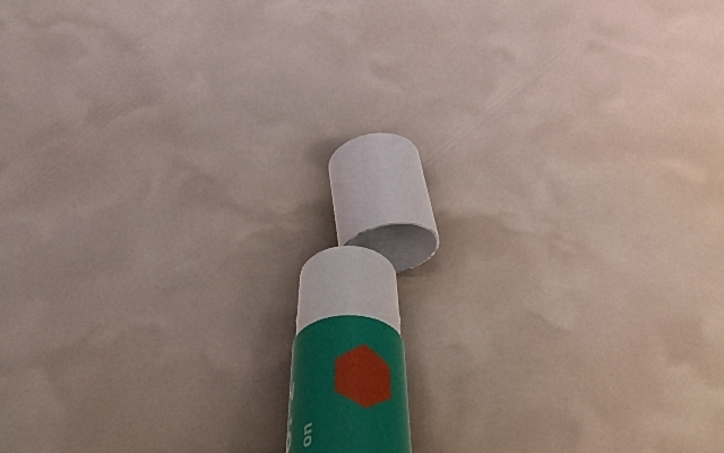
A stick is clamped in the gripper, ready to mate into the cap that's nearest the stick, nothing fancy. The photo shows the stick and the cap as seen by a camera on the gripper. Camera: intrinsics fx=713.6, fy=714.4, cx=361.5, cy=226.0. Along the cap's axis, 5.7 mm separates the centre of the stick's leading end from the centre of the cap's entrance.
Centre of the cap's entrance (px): (389, 250)
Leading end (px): (348, 277)
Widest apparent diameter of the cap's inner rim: 96 px
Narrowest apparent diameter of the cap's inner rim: 47 px
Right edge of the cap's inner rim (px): (437, 242)
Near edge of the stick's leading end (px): (342, 244)
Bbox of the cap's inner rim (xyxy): [343, 223, 436, 273]
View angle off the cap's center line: 60 degrees
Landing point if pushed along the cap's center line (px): (344, 251)
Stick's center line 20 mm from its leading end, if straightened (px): (362, 379)

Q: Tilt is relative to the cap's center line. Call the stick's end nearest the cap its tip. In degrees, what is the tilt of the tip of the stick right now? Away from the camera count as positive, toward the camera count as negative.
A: +12°

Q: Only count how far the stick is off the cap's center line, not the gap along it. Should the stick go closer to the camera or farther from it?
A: Farther

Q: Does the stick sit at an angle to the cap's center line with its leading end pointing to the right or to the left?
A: Right

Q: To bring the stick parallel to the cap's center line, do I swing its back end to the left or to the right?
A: Right
